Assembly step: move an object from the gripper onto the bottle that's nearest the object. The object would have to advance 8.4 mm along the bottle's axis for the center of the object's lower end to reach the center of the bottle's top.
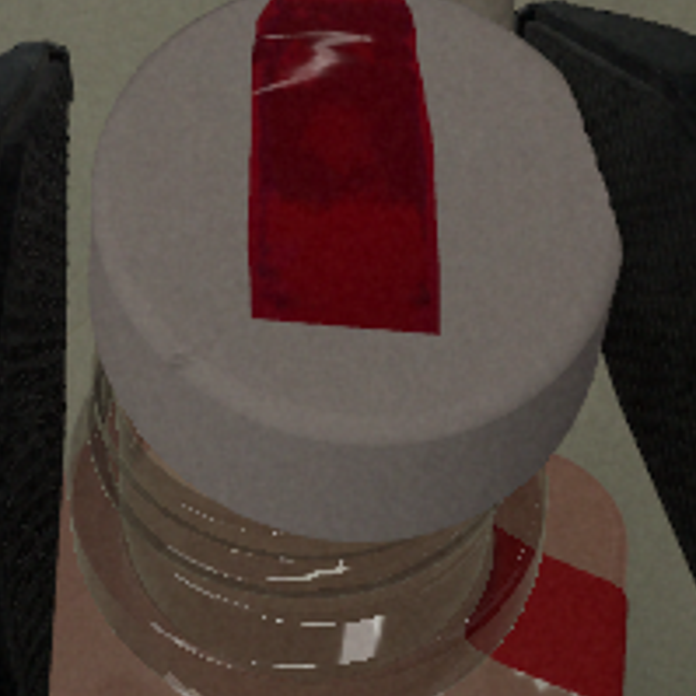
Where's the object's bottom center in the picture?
(343, 270)

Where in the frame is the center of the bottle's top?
(304, 344)

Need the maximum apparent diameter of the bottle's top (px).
432

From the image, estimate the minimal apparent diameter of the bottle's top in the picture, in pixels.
326

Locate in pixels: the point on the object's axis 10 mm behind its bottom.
(351, 202)

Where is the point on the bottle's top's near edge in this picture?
(301, 536)

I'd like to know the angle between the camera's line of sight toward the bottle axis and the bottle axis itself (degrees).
45

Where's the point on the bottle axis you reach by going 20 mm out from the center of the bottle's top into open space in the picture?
(301, 146)

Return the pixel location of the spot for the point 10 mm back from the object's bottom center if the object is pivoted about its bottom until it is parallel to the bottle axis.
(344, 168)

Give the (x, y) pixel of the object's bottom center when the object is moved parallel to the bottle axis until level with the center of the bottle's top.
(343, 350)

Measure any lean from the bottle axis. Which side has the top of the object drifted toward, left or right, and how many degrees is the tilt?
Right, 3°

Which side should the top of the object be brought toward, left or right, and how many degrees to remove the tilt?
Left, 3°

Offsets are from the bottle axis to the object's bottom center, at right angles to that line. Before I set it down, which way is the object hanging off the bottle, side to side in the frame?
Right

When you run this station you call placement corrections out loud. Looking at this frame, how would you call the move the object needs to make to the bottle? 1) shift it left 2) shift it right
1

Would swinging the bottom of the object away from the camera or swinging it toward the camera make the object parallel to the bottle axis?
Toward

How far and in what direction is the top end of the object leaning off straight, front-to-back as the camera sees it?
19° toward the camera

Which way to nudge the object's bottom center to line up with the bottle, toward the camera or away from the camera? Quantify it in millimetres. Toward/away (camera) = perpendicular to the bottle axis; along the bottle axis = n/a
0.6 mm away
